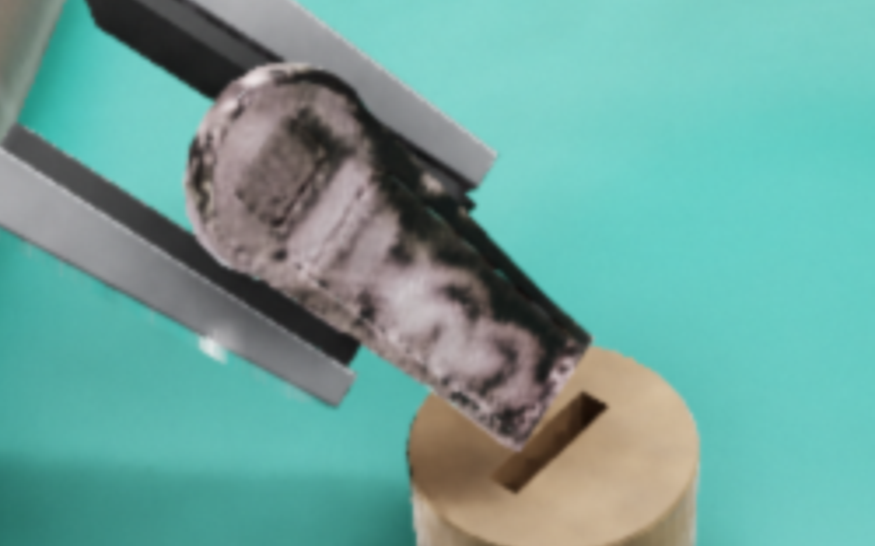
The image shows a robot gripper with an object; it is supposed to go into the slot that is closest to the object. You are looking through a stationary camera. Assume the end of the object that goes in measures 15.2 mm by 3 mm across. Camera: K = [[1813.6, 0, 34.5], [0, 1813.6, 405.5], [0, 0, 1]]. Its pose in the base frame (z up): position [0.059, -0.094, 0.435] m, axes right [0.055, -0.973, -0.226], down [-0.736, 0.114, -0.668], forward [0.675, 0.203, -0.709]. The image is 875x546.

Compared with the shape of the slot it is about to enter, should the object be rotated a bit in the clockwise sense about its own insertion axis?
No
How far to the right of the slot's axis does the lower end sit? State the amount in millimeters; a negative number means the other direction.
0.1
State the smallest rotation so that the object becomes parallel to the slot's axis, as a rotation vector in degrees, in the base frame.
[31, 6, 0]
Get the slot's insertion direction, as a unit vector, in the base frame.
[0.00, 0.00, -1.00]
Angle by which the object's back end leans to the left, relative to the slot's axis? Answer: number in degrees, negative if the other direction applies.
30
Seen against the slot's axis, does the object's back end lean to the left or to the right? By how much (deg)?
left, 30°
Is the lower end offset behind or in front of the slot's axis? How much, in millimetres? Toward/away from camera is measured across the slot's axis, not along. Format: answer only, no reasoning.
behind, 0.5 mm
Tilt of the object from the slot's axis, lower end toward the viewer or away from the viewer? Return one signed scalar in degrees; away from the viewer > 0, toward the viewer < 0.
10
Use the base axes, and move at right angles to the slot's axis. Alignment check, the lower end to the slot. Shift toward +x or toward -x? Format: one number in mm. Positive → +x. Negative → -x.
-0.5
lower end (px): x=549, y=391
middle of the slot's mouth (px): x=549, y=441
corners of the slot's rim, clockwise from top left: x=487, y=478, x=581, y=390, x=610, y=406, x=516, y=494
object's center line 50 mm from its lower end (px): x=254, y=150
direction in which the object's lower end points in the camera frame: [0.70, 0.43, 0.57]
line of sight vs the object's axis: 43°
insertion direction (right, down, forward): [0.23, 0.67, 0.71]
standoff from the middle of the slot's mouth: 7.6 mm
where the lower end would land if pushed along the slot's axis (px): x=550, y=438
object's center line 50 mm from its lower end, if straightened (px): x=534, y=5
